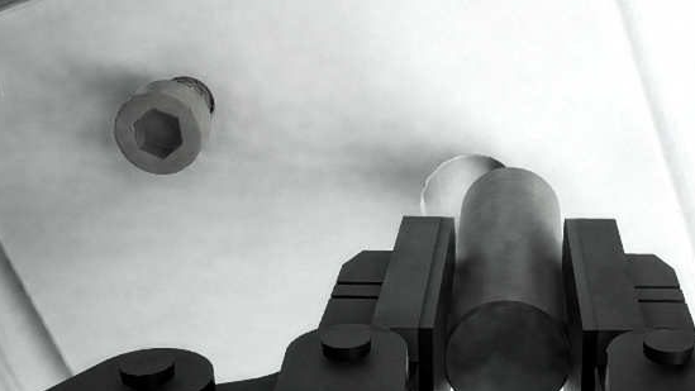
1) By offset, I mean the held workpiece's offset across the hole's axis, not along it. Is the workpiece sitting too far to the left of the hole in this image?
No

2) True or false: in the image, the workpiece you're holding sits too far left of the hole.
False

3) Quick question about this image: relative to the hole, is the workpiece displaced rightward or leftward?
It's displaced rightward.

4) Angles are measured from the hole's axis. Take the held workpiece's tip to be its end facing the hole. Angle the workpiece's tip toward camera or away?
away

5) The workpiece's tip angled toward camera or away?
toward

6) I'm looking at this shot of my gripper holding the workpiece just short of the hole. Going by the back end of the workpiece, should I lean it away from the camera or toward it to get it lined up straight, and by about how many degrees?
Toward the camera, 2°

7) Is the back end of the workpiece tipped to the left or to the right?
left

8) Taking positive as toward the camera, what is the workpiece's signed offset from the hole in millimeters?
+1.4 mm

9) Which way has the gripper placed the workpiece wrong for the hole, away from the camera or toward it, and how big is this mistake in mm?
Toward the camera, 1.4 mm.

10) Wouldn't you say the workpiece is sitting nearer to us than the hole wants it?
Yes
